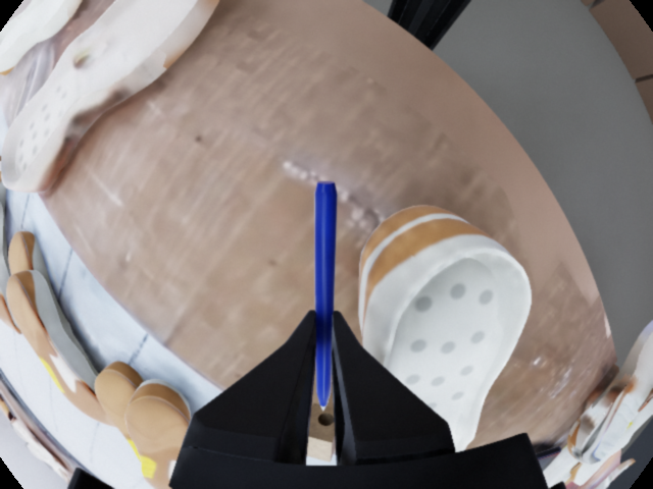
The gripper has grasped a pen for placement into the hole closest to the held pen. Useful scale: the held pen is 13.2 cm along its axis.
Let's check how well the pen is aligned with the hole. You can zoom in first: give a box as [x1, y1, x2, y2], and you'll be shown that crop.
[290, 360, 400, 470]
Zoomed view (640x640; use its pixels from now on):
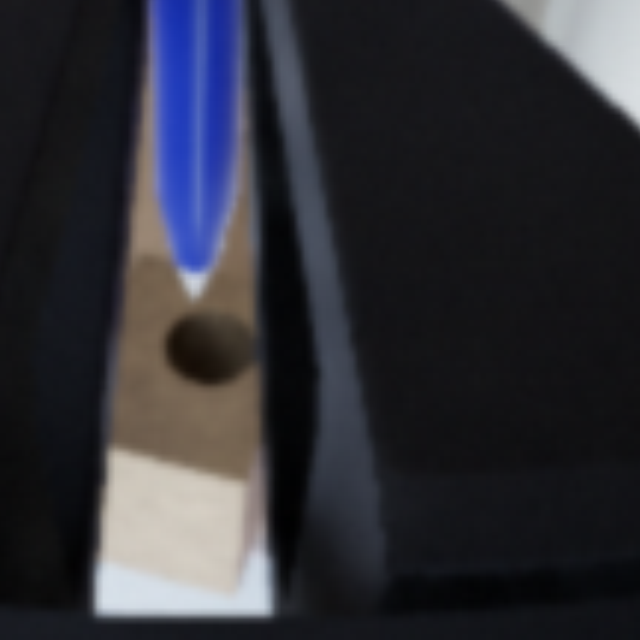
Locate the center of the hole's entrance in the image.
(210, 347)
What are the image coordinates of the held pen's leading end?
(195, 293)
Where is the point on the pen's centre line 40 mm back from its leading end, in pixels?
(198, 59)
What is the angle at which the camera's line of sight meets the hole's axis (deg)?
29°
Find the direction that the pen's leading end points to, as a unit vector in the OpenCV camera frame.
[-0.01, 0.92, 0.39]
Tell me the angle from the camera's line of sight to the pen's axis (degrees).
32°
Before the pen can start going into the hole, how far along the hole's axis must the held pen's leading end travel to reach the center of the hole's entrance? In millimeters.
9.6 mm
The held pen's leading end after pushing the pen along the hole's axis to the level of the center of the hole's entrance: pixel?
(194, 335)
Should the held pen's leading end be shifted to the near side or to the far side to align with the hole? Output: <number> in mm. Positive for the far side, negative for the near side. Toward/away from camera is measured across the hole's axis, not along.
-1.5
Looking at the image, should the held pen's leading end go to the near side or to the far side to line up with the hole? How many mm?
near side, 1.5 mm
